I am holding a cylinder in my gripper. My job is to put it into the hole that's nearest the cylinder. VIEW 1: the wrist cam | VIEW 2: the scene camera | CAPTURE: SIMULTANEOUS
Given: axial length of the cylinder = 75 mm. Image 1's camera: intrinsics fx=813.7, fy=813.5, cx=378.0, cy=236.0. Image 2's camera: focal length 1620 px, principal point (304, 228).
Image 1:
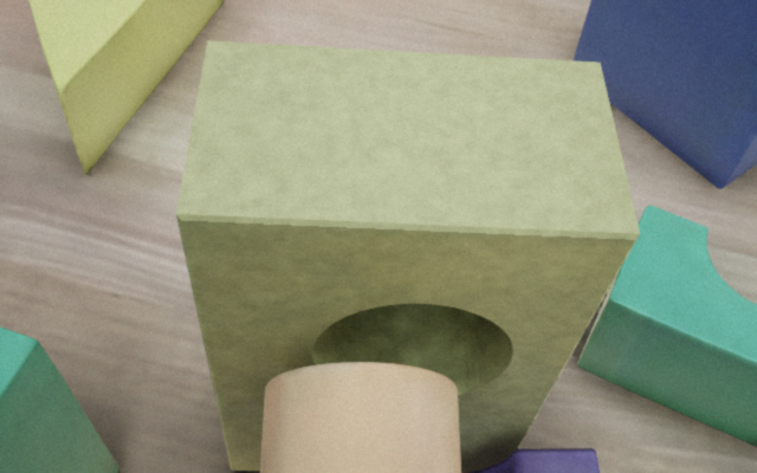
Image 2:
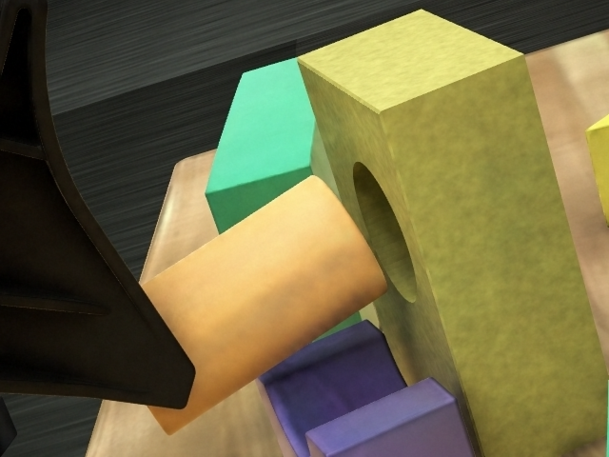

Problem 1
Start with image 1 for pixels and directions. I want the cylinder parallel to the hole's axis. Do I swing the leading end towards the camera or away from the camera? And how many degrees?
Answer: away, 11°
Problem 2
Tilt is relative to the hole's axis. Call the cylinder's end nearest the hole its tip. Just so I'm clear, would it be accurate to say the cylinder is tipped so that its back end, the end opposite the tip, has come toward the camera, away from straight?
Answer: No
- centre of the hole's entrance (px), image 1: (411, 357)
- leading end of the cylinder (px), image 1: (360, 388)
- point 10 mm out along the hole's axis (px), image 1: (412, 402)
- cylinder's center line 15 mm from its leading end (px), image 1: (359, 464)
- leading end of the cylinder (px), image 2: (351, 232)
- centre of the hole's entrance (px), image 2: (384, 232)
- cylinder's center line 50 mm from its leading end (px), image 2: (203, 326)
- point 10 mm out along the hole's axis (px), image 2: (352, 245)
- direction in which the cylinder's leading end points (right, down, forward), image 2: [0.84, -0.53, 0.11]
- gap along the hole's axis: 7 mm
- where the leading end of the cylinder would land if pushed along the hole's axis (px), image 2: (372, 223)
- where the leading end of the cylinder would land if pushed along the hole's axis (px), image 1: (361, 357)
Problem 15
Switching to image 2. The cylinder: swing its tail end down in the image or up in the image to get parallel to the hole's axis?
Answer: up
